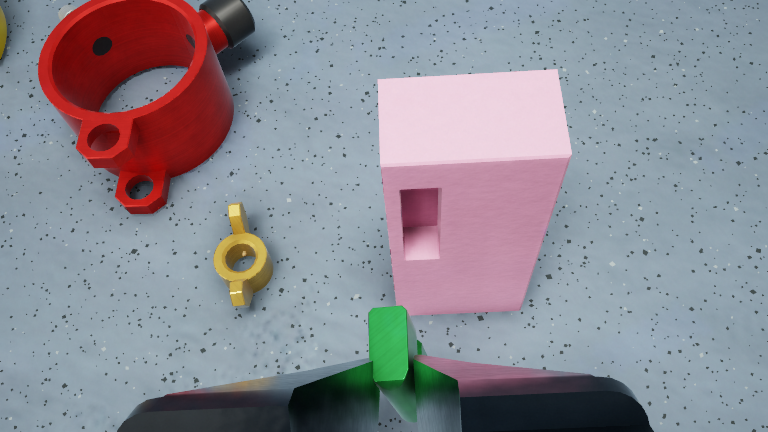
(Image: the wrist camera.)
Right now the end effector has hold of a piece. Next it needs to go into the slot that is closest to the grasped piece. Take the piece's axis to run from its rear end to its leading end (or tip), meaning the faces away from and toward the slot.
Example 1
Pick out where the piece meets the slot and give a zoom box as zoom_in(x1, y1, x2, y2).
zoom_in(150, 22, 560, 432)
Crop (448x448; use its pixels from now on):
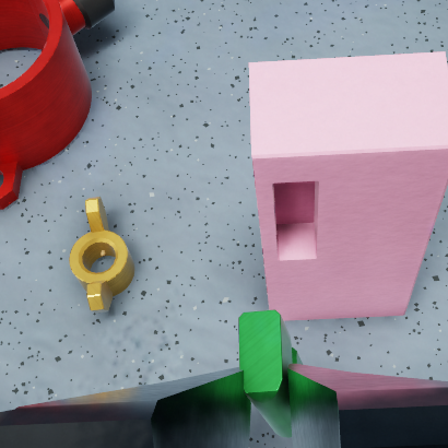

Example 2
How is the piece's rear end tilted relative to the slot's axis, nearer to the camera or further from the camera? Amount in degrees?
0°

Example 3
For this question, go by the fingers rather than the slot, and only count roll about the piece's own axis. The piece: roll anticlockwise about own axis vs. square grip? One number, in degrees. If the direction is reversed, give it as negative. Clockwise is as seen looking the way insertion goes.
6

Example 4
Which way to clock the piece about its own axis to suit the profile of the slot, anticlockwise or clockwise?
Clockwise

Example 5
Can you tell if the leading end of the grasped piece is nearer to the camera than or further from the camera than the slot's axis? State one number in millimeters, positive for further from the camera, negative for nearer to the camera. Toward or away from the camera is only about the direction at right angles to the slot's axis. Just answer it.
-3

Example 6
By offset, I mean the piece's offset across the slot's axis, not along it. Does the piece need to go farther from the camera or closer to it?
Farther from the camera, by 3 mm.

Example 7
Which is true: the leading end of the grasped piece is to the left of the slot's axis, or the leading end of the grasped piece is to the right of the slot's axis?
Left

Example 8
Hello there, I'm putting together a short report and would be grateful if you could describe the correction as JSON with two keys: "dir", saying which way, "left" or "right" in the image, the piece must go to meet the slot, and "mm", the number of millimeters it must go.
{"dir": "right", "mm": 7}

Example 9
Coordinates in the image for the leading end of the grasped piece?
[274, 340]

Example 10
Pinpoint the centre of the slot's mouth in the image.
[296, 224]

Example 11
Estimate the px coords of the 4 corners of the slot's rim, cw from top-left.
[272, 183], [319, 180], [316, 258], [277, 260]

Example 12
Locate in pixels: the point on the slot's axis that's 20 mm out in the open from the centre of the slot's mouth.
[300, 290]

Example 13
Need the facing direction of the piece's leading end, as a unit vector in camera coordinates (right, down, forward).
[-0.03, -0.89, 0.46]

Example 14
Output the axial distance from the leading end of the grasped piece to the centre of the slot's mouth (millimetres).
35 mm

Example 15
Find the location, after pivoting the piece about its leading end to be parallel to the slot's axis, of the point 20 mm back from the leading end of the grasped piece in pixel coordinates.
[277, 418]

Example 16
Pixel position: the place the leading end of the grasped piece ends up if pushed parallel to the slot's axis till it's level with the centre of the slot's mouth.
[269, 221]
